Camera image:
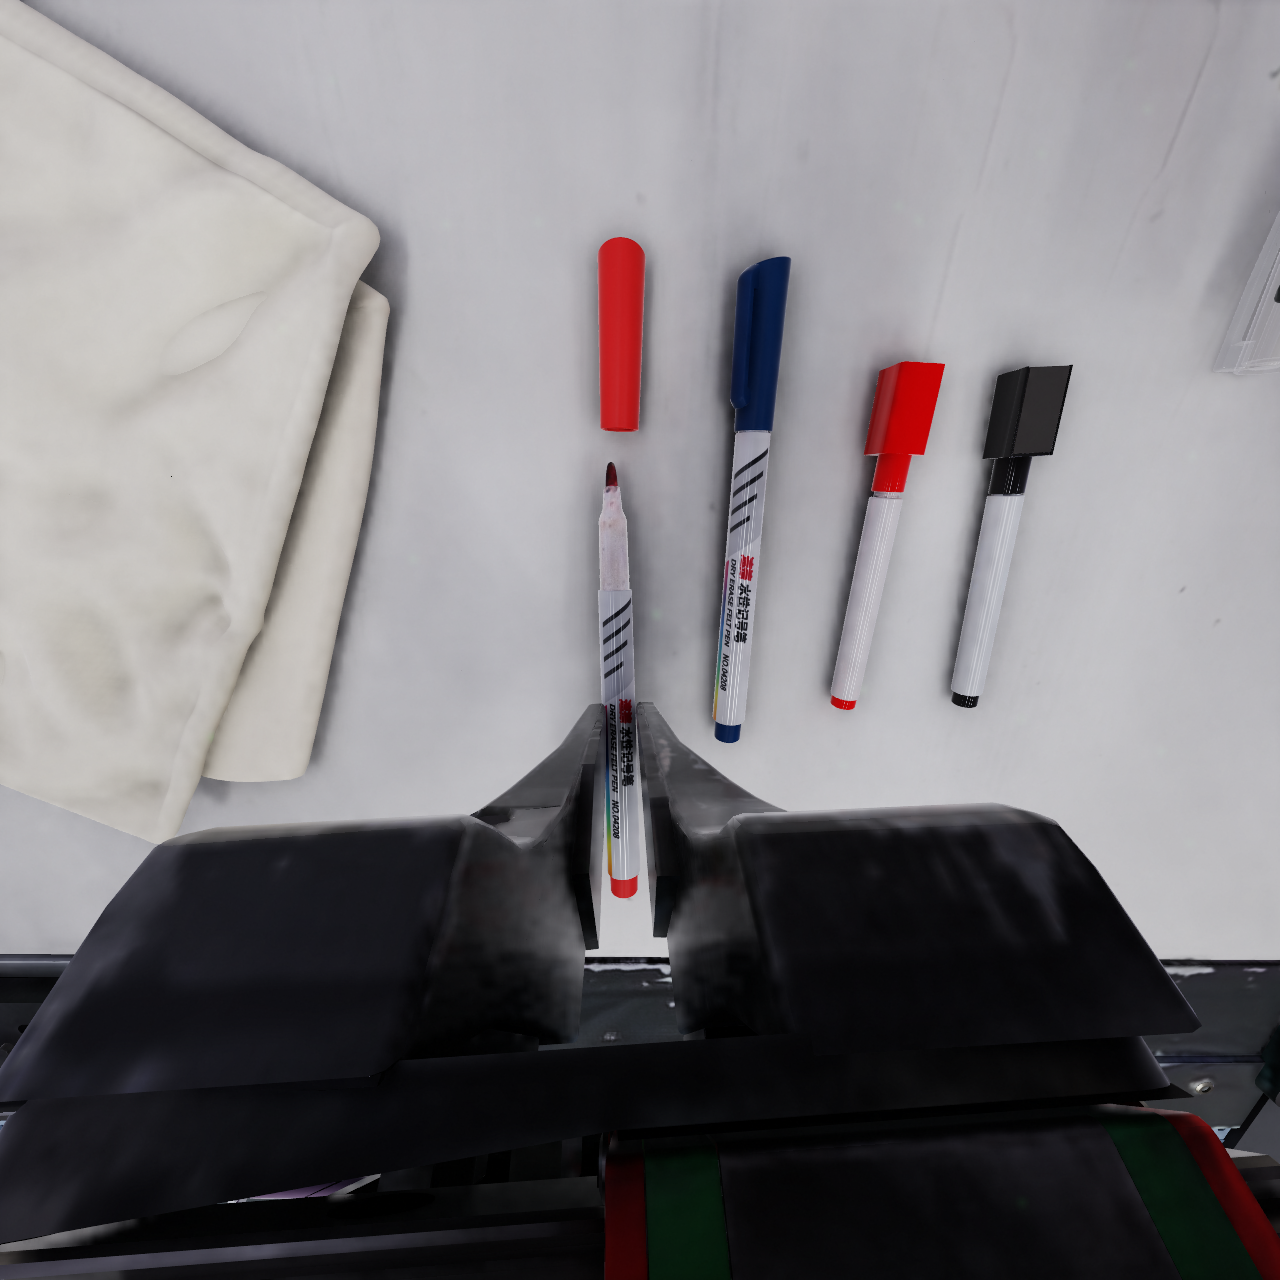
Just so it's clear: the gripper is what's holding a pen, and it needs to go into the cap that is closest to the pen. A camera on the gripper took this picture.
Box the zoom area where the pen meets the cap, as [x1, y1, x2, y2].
[550, 410, 710, 570]
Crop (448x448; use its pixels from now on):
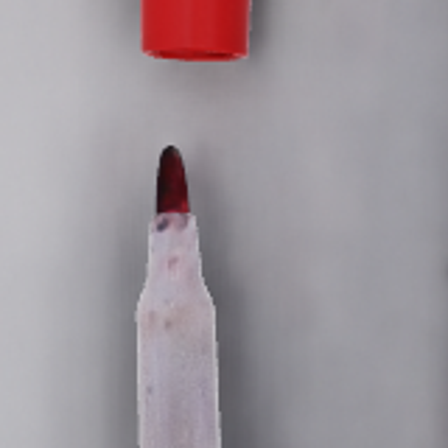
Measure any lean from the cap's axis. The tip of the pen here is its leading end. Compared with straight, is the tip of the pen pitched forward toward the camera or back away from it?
The tip is pitched back away from the camera.
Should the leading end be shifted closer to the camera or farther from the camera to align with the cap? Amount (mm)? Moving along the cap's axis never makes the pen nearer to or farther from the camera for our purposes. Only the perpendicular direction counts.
Unclear from this view: somewhere between 9 mm closer and 4 mm farther. I'd look again from closer, or from another side.
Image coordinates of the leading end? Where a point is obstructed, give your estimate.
(170, 146)
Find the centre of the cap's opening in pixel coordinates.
(194, 55)
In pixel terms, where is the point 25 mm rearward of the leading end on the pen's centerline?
(178, 395)
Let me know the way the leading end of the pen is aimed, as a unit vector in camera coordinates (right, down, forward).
[-0.02, -0.99, -0.17]
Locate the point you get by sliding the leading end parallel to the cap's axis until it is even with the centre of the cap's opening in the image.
(171, 53)
